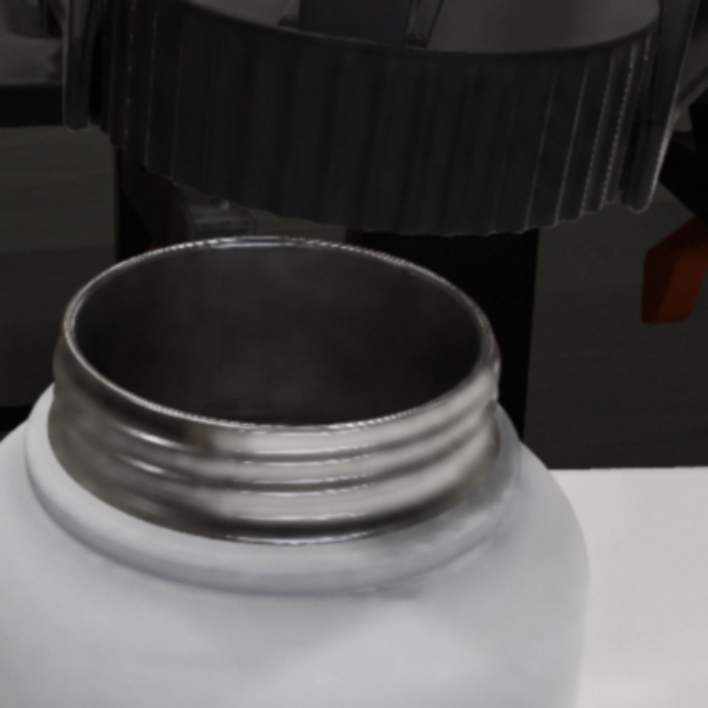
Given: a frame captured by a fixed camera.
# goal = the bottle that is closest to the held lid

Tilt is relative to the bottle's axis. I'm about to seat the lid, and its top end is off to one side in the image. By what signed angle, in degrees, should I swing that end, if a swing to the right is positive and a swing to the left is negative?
-4°
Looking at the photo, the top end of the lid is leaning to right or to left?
right
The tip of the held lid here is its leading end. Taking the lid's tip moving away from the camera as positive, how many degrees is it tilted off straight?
-3°
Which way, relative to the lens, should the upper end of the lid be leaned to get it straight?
Toward the lens
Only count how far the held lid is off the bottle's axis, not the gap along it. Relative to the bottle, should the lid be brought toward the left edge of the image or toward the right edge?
It should be brought toward the left edge.
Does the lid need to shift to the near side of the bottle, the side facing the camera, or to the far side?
near
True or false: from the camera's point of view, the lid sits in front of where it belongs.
False
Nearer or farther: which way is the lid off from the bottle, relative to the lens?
Farther
